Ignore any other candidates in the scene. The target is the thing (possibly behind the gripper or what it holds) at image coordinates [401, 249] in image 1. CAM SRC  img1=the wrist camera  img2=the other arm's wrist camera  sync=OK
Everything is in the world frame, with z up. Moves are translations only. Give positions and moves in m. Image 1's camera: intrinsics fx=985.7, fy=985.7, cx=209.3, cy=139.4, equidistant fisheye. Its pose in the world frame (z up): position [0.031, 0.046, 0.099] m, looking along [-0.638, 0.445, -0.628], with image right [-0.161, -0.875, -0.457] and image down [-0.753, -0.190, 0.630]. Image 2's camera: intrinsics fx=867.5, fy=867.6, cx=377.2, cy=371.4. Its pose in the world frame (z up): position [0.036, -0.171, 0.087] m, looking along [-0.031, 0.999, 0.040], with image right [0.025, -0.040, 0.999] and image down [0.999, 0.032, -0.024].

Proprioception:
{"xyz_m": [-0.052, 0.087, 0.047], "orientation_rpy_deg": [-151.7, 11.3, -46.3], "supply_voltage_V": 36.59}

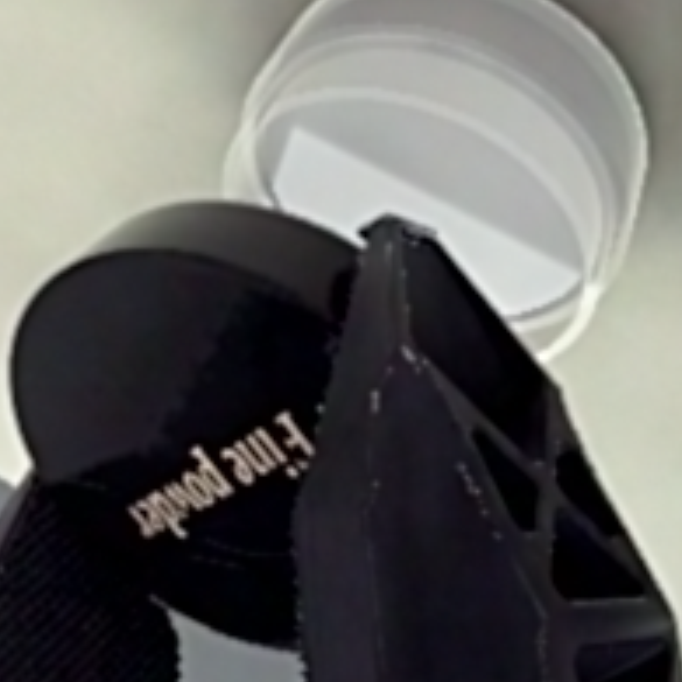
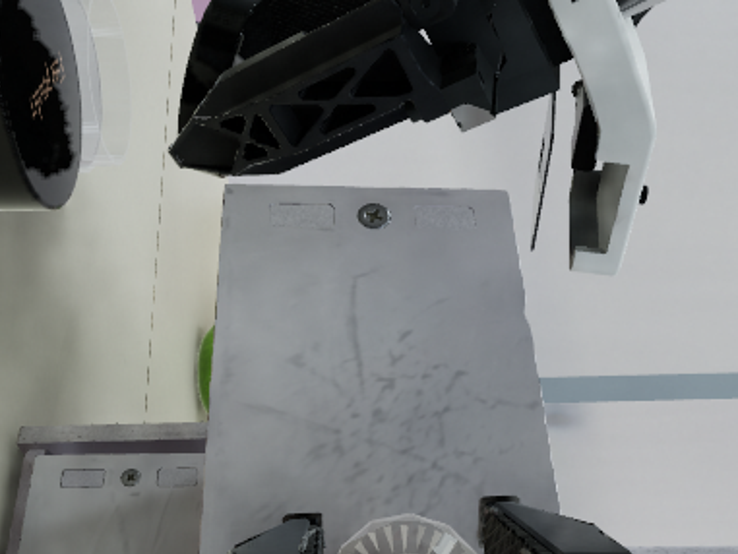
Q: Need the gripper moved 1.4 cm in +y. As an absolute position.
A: [-0.052, 0.101, 0.047]
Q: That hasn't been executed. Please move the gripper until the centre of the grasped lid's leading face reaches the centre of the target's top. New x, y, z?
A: [-0.050, 0.081, 0.021]
